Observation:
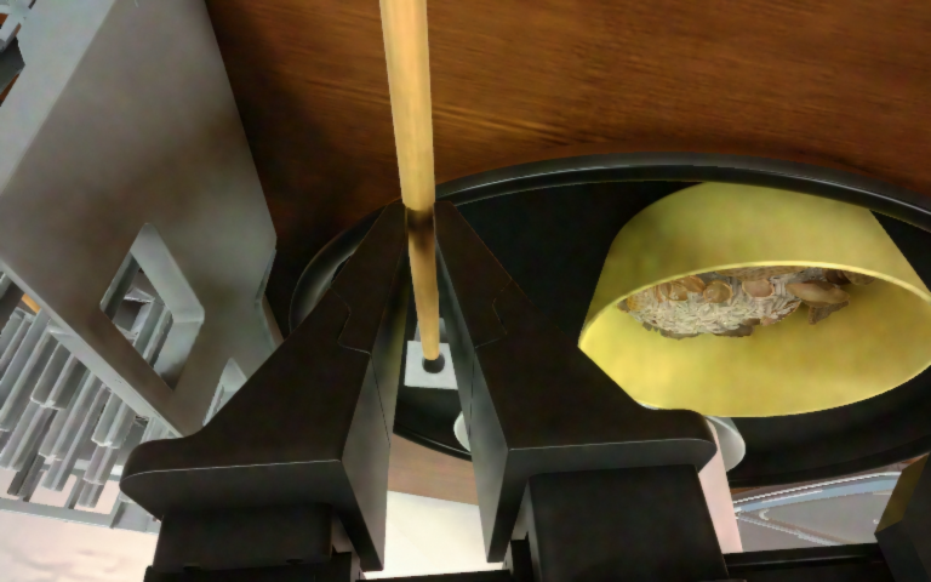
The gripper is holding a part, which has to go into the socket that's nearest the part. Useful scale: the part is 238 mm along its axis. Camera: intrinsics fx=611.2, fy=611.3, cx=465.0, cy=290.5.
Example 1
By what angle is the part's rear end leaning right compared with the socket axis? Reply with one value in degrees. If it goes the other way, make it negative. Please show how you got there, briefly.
Leading end at [431, 352]
50 mm back along its center line: [428, 313]
If it were straight, that would be at [427, 342]
The difference has a component of 0.6 px right
At about 2.93 px/mm, that's 0.6 / 2.93 = 0.2 mm
Its rear end leans asin(0.2 / 50) = 0° that way
Answer: 0

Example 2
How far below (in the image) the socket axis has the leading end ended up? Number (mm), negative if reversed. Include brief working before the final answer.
Leading end at [431, 352], socket at [433, 361]
Gap along the axis ≈ 23.3 mm
Pushed straight in, it lands at [432, 356]
Its miss has a component of 5.5 px up in the image
Scale that way ≈ 2.19 px/mm
Offset = 5.5 / 2.19 = 2.5 mm
Answer: -2.5

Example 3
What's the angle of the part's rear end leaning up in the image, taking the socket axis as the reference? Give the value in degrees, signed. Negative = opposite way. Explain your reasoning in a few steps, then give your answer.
Leading end at [431, 352]
50 mm back along its center line: [428, 313]
If it were straight, that would be at [427, 342]
The difference has a component of 29.0 px up in the image
At about 2.91 px/mm, that's 29.0 / 2.91 = 10.0 mm
Its rear end leans asin(10.0 / 50) = 12° that way, so its leading end points down in the image
Answer: +12
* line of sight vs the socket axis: 3°
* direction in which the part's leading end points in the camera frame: [-0.03, 0.36, 0.93]
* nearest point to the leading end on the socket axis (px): [432, 358]
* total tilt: 12°
